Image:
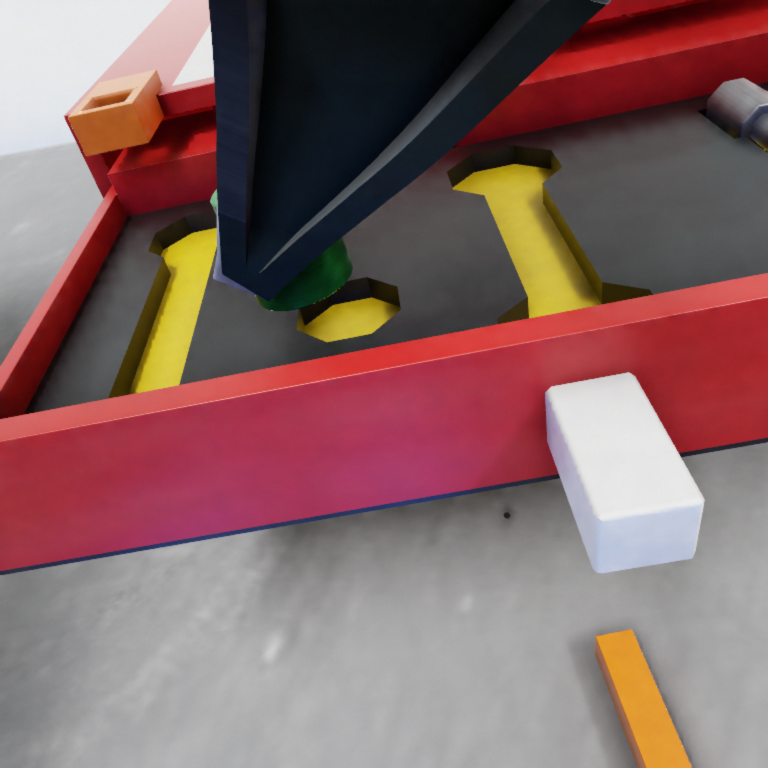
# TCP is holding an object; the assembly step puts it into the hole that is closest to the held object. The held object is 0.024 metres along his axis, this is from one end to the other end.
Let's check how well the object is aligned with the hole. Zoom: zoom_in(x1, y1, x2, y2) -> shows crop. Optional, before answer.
zoom_in(140, 170, 430, 460)
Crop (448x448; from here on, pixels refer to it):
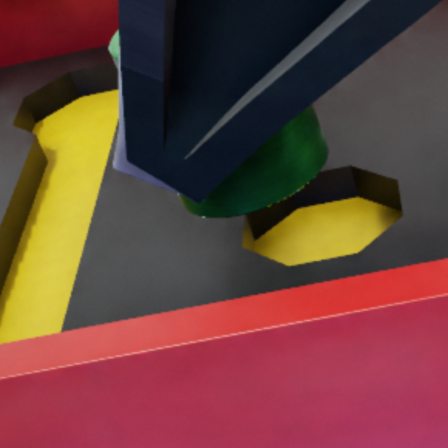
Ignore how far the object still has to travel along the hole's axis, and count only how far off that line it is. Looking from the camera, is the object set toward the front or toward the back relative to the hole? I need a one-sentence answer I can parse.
It is set toward the front.
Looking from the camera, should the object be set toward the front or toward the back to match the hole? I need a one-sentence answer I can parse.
It should be set toward the back.
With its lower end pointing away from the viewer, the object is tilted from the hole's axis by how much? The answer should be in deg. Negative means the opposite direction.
-4
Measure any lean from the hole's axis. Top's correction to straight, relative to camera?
4° toward the camera.
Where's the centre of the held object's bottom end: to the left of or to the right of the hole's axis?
Left
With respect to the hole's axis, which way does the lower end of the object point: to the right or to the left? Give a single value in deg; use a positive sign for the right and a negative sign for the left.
6
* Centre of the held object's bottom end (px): (255, 174)
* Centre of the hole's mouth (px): (321, 213)
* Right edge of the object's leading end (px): (328, 147)
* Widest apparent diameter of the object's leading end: 156 px
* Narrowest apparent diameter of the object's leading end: 67 px
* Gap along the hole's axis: 0.011 m
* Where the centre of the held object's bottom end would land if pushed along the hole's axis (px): (275, 238)
